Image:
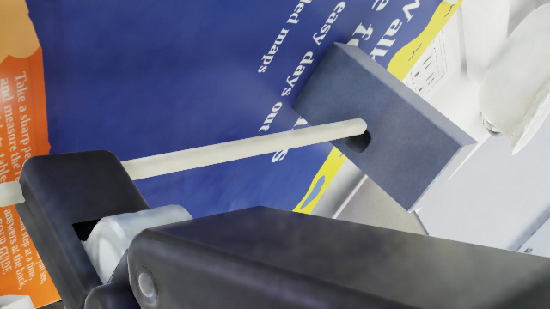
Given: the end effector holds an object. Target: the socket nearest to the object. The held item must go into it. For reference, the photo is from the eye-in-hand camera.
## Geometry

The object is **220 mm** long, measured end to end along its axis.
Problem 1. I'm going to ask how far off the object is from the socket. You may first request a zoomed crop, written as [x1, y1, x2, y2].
[300, 70, 410, 180]
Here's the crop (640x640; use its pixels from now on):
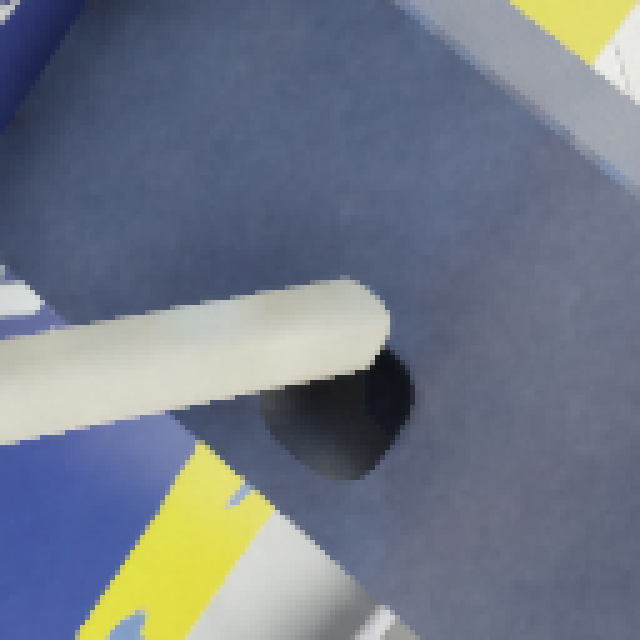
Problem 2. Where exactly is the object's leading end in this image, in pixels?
[354, 323]
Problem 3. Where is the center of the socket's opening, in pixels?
[335, 398]
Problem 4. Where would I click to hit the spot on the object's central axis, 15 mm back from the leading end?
[214, 350]
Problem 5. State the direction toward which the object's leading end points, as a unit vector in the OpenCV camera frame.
[0.67, -0.14, 0.73]
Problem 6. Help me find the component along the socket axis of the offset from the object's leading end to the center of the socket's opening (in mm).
7.9 mm
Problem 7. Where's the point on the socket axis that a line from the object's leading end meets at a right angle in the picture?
[283, 405]
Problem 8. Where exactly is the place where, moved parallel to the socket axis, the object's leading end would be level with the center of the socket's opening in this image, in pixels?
[404, 319]
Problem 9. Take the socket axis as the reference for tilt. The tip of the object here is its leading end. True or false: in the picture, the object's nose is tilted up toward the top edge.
True
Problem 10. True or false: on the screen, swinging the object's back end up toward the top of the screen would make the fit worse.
False
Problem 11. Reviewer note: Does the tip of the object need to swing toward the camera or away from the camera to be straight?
The tip needs to swing 10° away from the camera.
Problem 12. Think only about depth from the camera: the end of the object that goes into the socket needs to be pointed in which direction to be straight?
Away from the camera
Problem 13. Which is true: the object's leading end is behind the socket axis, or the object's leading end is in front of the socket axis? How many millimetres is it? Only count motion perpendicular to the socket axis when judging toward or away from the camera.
in front, 5.5 mm
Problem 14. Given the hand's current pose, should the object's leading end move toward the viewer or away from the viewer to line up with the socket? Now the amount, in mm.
away, 5.5 mm
